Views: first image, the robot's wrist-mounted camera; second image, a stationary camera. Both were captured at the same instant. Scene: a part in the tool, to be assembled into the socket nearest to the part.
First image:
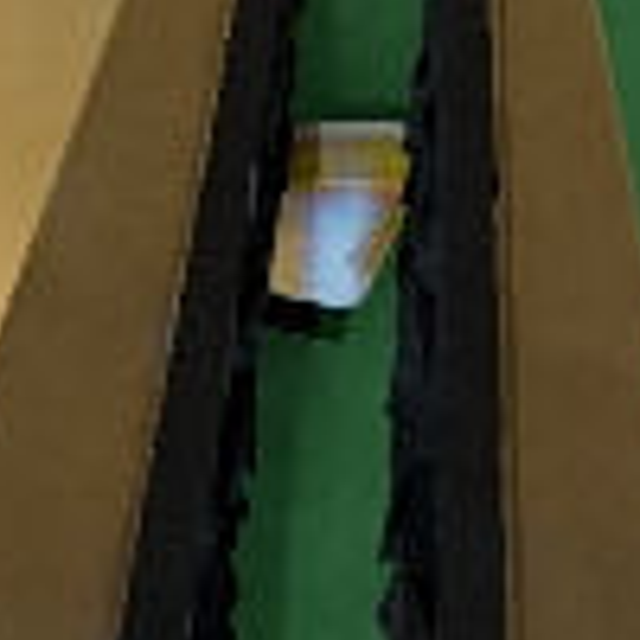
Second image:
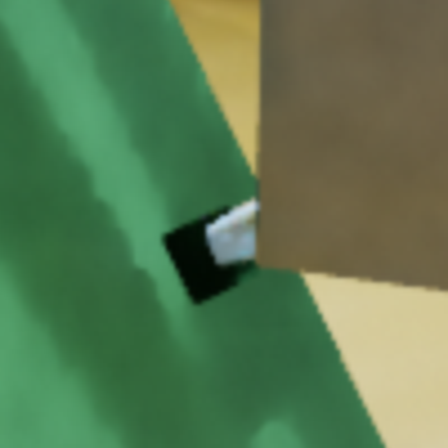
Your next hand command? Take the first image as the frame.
Tilt the part's back end 6° to the right and 7° toward the bottom of the picture, pivoting on its leading end. Twist it 3° clockwise, as seen from its back end. Move the part 0.15 cm to the left and 0.08 cm toward the top of the picture. Then push it straight in.

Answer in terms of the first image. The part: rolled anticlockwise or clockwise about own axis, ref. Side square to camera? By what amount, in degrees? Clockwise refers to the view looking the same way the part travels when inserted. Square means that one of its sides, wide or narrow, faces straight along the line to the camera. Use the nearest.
Anticlockwise, 12°

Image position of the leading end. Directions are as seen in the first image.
(315, 284)

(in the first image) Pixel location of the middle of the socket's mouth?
(281, 280)

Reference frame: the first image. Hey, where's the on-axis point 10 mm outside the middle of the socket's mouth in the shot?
(324, 217)

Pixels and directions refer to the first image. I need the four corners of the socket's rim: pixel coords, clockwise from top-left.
(219, 217), (359, 251), (345, 344), (200, 310)

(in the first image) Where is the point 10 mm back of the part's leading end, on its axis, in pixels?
(342, 196)

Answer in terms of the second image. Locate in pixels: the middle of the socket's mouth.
(211, 254)

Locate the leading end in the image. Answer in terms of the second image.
(219, 240)

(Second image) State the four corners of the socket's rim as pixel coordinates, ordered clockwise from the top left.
(159, 236), (229, 203), (262, 272), (193, 307)

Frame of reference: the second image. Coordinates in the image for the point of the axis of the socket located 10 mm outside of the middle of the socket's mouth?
(322, 201)

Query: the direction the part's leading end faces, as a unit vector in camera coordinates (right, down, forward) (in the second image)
[-0.81, 0.31, 0.49]

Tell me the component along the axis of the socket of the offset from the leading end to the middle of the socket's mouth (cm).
0.23 cm

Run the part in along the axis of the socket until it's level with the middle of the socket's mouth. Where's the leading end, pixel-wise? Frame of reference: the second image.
(194, 252)

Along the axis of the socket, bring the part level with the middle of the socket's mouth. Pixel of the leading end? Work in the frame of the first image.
(305, 297)

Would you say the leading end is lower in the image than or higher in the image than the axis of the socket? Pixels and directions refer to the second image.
Higher

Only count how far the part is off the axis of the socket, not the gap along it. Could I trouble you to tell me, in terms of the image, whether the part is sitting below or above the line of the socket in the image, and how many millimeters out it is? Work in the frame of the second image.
Above, 0.6 mm
